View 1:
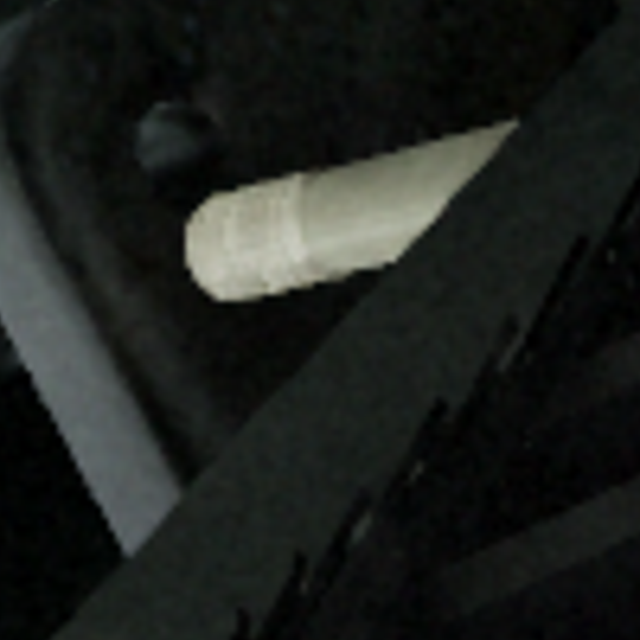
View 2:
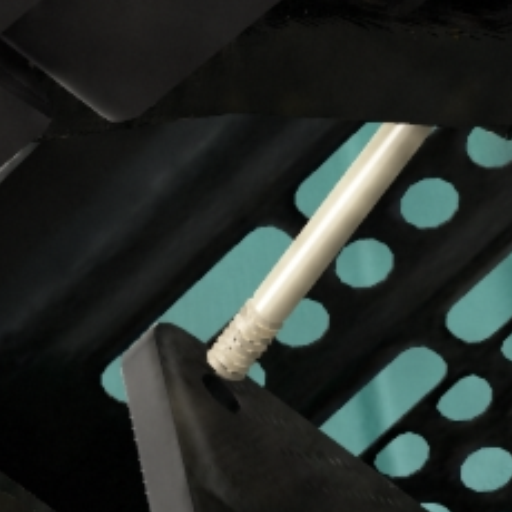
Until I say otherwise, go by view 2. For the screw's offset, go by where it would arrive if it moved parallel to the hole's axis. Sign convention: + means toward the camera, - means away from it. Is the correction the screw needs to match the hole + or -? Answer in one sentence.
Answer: The correction is -.

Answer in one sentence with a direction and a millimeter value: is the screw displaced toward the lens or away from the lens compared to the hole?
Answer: It is displaced 4.2 mm toward the lens.

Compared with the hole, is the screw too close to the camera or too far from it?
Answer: Too close

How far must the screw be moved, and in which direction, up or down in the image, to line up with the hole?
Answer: 1.3 mm down

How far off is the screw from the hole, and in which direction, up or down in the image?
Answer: 1.3 mm up

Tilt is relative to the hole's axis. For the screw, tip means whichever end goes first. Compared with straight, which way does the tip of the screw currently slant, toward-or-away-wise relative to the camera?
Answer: Away from the camera

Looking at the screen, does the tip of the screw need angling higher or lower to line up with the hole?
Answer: Higher

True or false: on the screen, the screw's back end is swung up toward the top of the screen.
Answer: True

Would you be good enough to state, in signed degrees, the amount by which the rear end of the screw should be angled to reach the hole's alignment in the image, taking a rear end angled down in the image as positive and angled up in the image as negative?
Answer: +9°
